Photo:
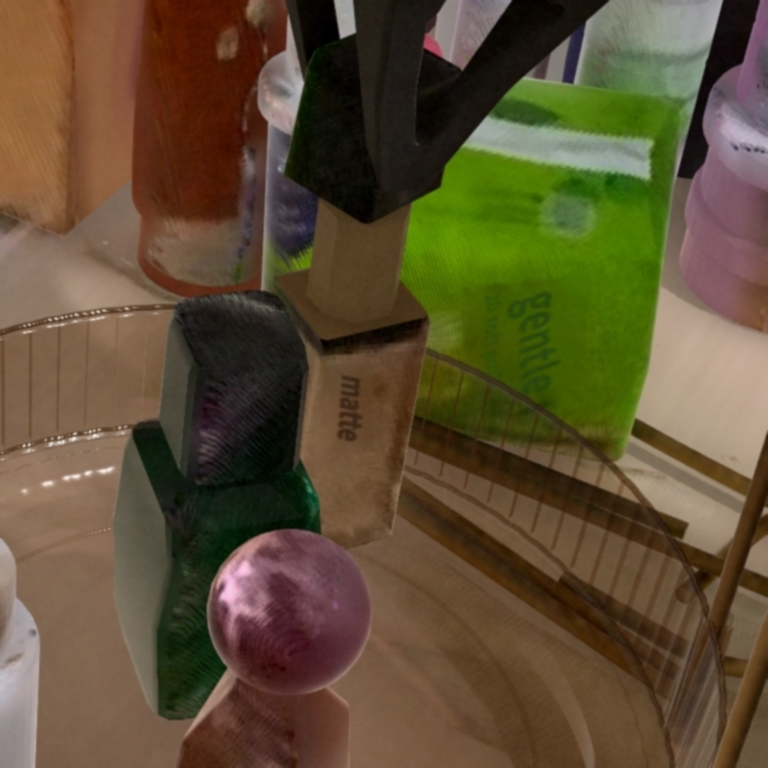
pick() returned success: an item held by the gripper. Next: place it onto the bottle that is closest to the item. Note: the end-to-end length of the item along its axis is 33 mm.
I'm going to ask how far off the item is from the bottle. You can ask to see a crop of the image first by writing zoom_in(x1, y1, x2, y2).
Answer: zoom_in(270, 30, 490, 250)
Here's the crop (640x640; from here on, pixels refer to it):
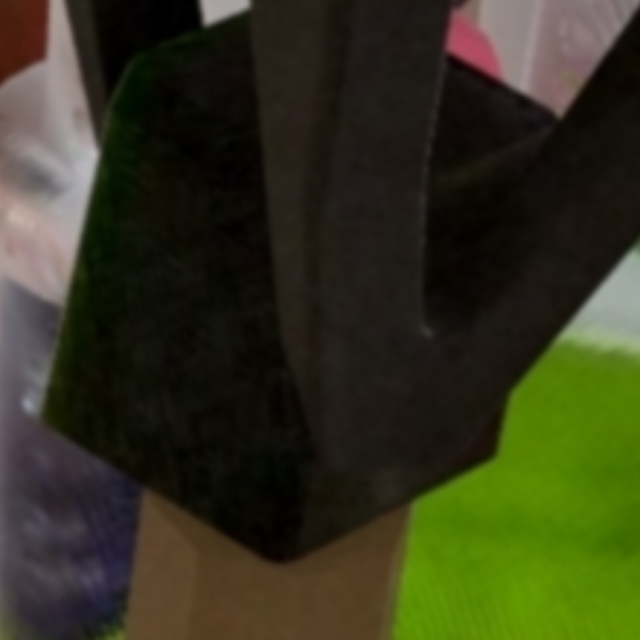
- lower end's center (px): [270, 434]
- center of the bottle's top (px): [280, 494]
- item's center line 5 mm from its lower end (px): [281, 384]
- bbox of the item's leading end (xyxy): [29, 307, 506, 569]
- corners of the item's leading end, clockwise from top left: [29, 415], [261, 307], [506, 452], [279, 569]
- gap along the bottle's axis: 5.3 mm
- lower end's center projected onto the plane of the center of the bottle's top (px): [262, 485]
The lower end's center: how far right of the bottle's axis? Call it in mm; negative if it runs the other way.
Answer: -1.6
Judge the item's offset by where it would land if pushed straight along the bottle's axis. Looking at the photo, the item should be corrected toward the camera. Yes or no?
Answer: Yes
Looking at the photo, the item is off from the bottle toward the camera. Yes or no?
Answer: No
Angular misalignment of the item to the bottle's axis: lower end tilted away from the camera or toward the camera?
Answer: toward
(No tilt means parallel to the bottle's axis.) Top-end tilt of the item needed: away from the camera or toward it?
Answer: The top end needs tilting 2.9° toward the camera.
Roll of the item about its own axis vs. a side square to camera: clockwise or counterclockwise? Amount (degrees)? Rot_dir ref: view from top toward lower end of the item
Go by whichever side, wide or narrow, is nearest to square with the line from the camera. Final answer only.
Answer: clockwise, 32.9 degrees
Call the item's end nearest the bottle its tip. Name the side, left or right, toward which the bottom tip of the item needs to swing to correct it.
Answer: right
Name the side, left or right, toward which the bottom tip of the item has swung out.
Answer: left
